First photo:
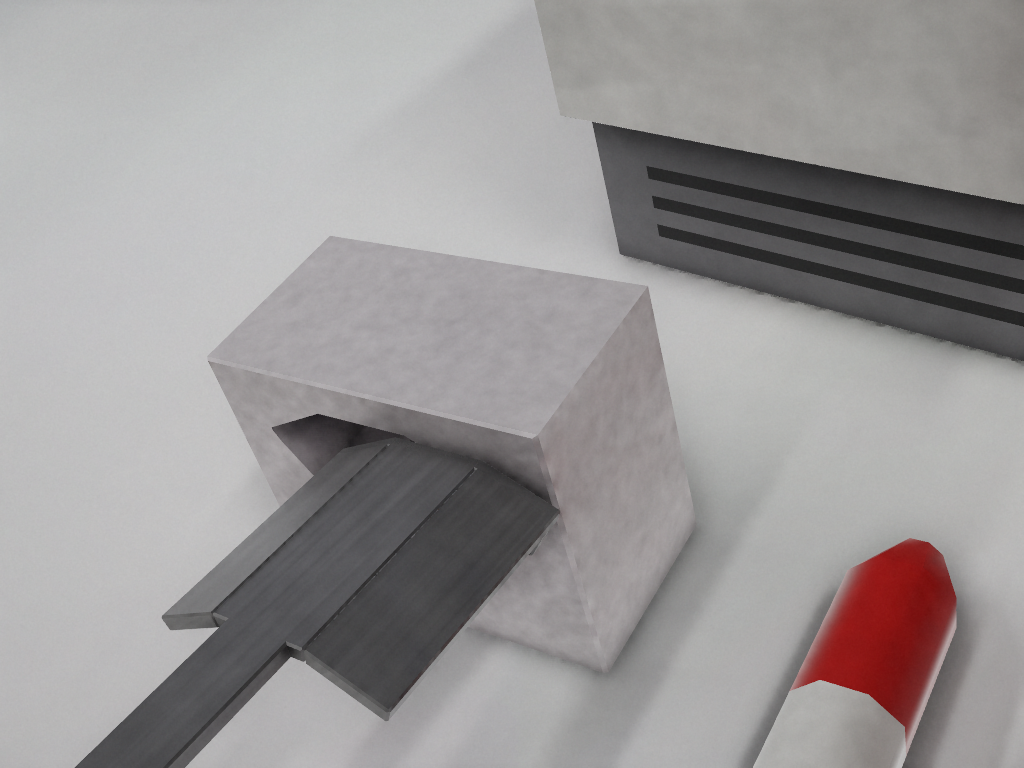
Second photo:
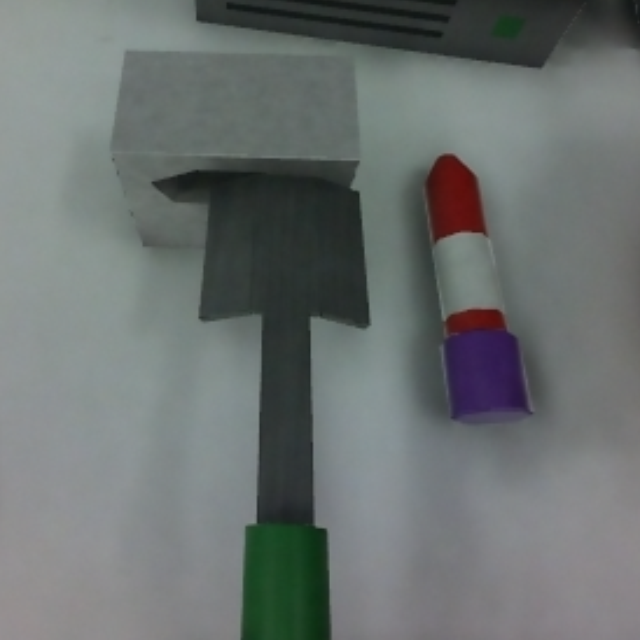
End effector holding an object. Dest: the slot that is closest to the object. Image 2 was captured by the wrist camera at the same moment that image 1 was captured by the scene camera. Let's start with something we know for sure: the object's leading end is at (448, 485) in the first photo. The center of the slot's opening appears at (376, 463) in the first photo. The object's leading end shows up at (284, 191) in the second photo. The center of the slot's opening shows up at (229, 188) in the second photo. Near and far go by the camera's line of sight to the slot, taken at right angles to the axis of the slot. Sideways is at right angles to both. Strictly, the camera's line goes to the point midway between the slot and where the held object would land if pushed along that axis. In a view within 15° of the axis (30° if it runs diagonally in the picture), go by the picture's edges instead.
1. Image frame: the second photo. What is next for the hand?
Swing the object's tail end 7.0 degrees away from the camera, pivoting on its leading end. Shift the object 14.3 mm left and 0.9 mm away from the camera. Then slide it straight in.
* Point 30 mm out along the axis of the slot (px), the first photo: (249, 615)
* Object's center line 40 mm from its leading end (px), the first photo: (259, 682)
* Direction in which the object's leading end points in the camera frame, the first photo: [0.54, -0.54, 0.65]
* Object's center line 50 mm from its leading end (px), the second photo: (283, 376)
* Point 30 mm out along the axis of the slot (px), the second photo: (224, 295)
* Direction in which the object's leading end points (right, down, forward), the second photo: [0.04, -0.85, 0.52]
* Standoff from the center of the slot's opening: 1.2 mm
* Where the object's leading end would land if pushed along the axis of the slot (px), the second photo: (284, 187)
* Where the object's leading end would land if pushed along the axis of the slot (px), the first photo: (453, 479)

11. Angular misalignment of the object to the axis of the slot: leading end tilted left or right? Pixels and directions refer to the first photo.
Right
